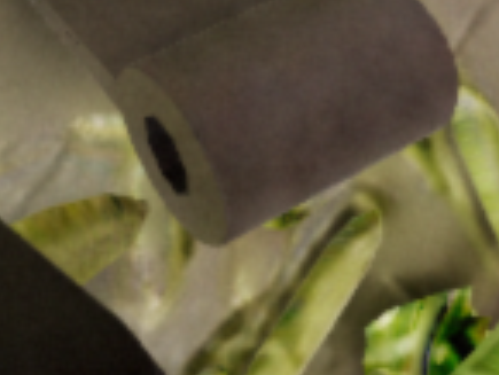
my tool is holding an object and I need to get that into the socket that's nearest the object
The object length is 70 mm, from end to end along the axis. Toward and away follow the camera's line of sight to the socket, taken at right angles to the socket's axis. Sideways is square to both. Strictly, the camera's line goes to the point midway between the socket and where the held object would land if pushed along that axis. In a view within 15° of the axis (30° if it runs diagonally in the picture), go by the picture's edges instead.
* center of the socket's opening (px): [166, 155]
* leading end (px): [147, 205]
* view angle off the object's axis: 80°
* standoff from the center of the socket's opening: 6.2 mm
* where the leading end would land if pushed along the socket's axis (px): [182, 187]
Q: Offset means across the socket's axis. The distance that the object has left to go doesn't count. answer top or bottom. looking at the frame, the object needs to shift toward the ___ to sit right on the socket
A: top
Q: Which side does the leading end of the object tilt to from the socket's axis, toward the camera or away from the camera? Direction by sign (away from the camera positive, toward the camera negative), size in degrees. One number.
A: -5
